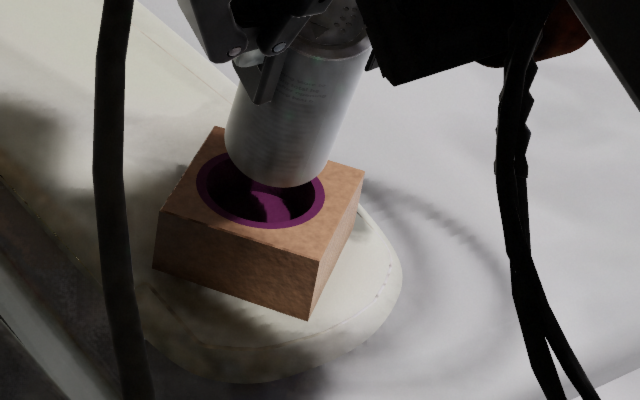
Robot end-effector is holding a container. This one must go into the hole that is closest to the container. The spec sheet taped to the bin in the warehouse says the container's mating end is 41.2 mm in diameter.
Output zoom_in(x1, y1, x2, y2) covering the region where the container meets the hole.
zoom_in(70, 0, 440, 370)
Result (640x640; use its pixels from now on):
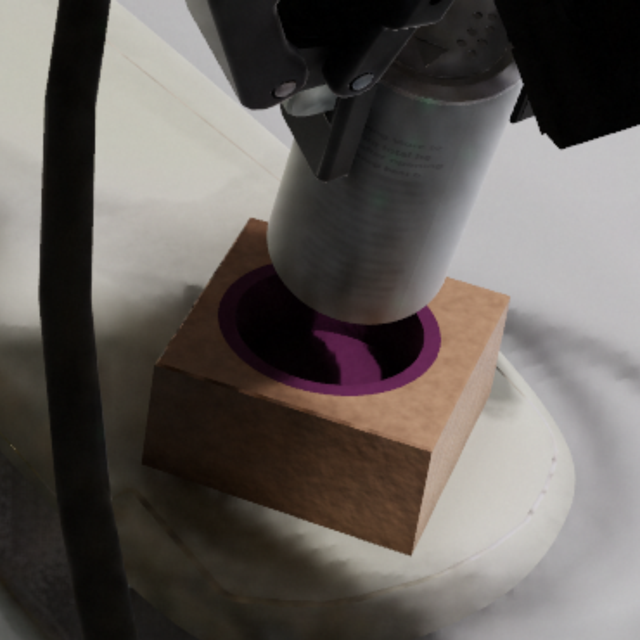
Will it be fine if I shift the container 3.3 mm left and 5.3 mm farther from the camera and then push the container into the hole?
Not yet. Swing the container's top 5° left and 21° farther from the camera, pivoting on its lower end. Then make that move, and slide it straight in.
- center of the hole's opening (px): [329, 325]
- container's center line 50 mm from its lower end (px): [403, 118]
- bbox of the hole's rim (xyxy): [234, 268, 424, 385]
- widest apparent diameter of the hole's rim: 191 px
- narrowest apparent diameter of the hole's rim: 113 px
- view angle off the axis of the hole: 54°
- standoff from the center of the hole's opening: 27.1 mm
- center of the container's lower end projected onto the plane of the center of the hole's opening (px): [342, 341]
